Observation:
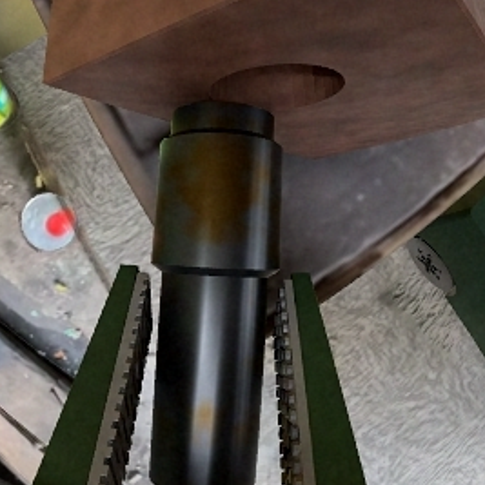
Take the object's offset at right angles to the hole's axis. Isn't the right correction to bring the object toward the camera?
Yes
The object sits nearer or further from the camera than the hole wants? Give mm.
Further, 8.2 mm.
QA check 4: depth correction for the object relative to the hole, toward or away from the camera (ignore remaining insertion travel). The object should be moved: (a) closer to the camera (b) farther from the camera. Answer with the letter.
a
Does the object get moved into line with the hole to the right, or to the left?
right
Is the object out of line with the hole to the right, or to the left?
left
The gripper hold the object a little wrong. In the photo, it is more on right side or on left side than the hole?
Left side
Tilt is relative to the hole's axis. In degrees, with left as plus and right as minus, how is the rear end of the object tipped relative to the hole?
+5°
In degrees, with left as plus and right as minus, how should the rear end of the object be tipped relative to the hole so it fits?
-5°
